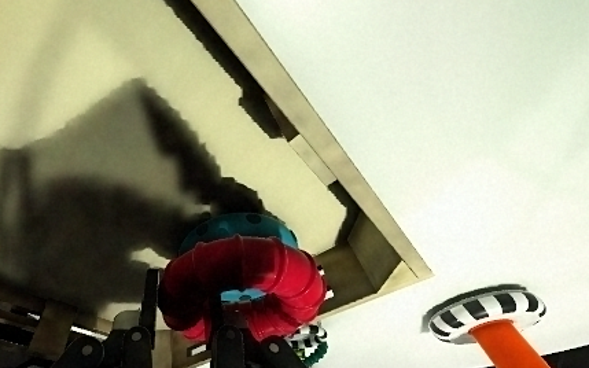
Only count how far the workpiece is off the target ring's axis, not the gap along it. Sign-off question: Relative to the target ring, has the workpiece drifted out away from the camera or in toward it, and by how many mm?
In toward the camera, 34 mm
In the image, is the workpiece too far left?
Yes
